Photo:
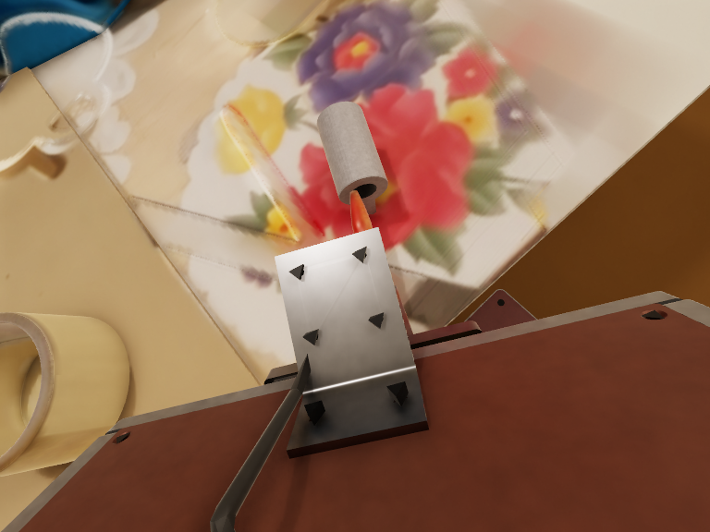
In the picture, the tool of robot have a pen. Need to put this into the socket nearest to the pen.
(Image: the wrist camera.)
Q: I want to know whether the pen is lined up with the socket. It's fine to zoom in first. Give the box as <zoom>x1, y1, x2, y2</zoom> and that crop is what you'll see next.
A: <zoom>290, 150, 390, 250</zoom>
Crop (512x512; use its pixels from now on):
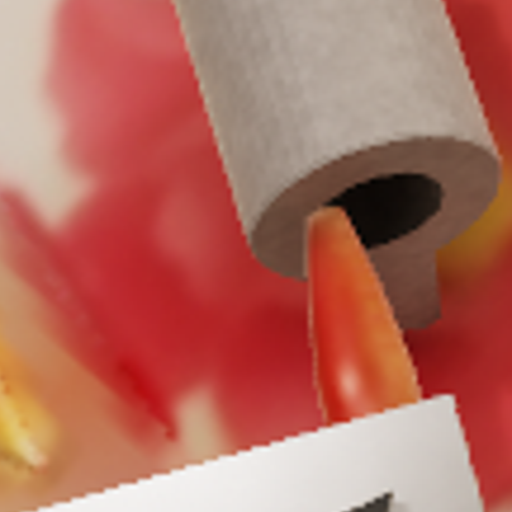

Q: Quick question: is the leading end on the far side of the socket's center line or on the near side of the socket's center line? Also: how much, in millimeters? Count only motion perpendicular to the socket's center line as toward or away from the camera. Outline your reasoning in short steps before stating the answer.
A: Leading end at (325,217), socket at (376,213)
Gap along the axis ≈ 1.3 mm
Pushed straight in, it lands at (322,208)
Its miss has a component of 22.4 px to the near side
Scale that way ≈ 4.32 px/mm
Offset = 22.4 / 4.32 = 5.2 mm
Answer: 5.2 mm to the near side

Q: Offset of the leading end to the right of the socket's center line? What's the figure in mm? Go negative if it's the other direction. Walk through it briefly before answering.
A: Leading end at (325,217), socket at (376,213)
Gap along the axis ≈ 1.3 mm
Pushed straight in, it lands at (322,208)
Its miss has a component of 49.8 px left
Scale that way ≈ 9.03 px/mm
Offset = 49.8 / 9.03 = 5.5 mm
Answer: -5.5
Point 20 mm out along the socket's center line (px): (428,368)
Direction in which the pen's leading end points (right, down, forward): [-0.22, -0.94, 0.27]
